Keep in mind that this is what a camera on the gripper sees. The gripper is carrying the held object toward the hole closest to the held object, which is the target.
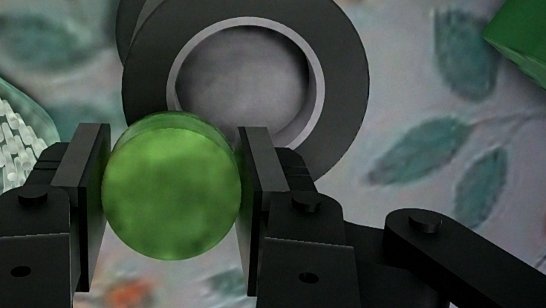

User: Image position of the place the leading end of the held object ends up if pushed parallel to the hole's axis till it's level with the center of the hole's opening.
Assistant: (173, 166)
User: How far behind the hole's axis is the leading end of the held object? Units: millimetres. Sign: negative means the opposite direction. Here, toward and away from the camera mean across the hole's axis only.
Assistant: 17
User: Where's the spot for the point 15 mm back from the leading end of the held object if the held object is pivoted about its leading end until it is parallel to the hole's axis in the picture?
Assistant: (171, 205)
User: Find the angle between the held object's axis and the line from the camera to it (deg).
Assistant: 16.0°
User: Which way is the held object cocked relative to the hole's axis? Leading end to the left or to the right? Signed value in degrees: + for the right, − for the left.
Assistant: -0.8
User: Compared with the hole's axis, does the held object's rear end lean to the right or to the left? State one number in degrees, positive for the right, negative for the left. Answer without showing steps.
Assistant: 0.8
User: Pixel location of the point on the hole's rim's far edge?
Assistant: (248, 159)
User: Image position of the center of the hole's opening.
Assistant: (245, 94)
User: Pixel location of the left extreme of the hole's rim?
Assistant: (174, 100)
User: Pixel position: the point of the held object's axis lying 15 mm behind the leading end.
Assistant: (171, 193)
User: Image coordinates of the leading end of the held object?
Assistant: (172, 173)
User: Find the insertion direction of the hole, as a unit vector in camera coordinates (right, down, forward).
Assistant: [0.01, -0.35, 0.94]
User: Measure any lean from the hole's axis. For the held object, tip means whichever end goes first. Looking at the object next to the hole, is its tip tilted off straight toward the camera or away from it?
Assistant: Its tip is tilted off away from the camera.
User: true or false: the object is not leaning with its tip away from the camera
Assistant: false
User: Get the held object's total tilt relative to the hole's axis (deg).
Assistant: 10.3°
